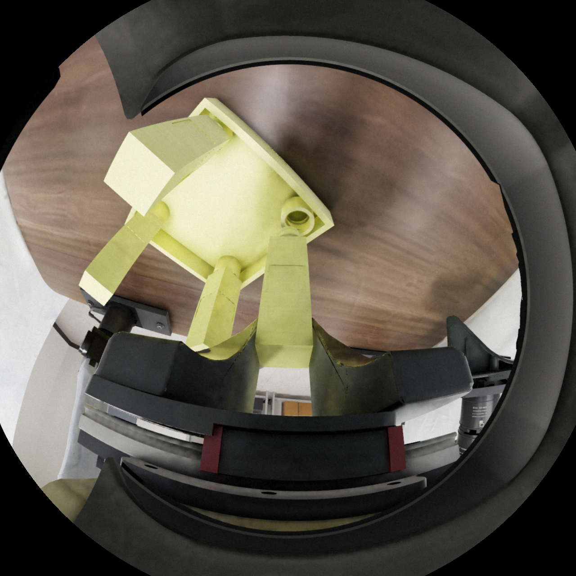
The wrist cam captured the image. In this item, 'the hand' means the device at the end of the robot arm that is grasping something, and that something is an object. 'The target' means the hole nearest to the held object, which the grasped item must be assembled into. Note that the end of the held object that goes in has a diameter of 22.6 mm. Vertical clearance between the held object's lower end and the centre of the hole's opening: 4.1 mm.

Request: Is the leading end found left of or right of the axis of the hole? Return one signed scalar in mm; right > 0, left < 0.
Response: -8.4
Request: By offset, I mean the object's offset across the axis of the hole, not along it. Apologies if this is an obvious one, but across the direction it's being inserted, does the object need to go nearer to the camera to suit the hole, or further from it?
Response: nearer
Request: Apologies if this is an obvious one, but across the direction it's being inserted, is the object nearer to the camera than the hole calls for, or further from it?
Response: further
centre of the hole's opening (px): (297,222)
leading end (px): (288,234)
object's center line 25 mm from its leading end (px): (288,250)
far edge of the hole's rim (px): (297,233)
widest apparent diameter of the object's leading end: 22 px
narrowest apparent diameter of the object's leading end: 18 px
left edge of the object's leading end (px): (277,234)
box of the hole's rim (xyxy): [284, 210, 310, 233]
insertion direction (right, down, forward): [0.02, -0.72, 0.69]
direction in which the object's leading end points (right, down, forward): [0.02, -0.72, 0.69]
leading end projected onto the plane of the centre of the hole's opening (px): (288,232)
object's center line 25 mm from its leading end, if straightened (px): (288,250)
